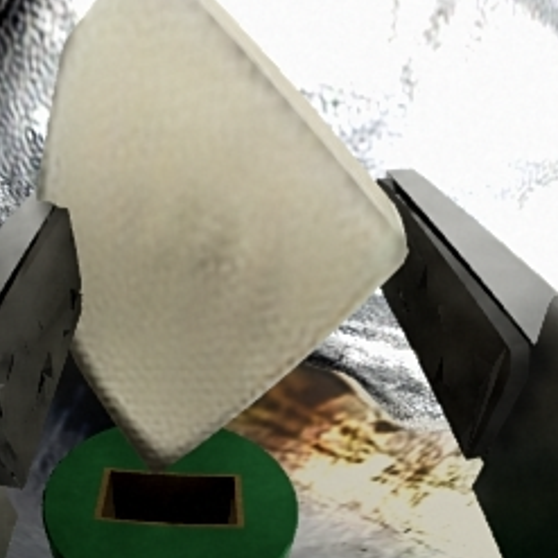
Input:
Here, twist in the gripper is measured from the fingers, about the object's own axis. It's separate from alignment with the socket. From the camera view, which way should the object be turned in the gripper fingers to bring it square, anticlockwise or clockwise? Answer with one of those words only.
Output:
anticlockwise
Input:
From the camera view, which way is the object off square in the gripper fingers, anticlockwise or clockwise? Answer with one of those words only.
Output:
clockwise
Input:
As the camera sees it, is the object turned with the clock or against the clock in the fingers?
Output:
with
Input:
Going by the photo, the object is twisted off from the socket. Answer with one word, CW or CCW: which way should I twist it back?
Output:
CCW
